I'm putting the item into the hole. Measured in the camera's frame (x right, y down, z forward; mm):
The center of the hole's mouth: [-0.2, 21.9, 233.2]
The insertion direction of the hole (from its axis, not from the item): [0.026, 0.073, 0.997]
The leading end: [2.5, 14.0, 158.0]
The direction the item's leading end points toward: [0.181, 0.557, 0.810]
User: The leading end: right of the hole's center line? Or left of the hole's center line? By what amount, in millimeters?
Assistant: 4.6 mm right
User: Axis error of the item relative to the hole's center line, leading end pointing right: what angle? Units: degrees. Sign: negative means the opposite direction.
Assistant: +9
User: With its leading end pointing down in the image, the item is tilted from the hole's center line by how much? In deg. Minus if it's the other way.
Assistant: +30
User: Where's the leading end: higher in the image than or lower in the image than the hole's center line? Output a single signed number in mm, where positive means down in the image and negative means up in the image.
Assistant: -2.4
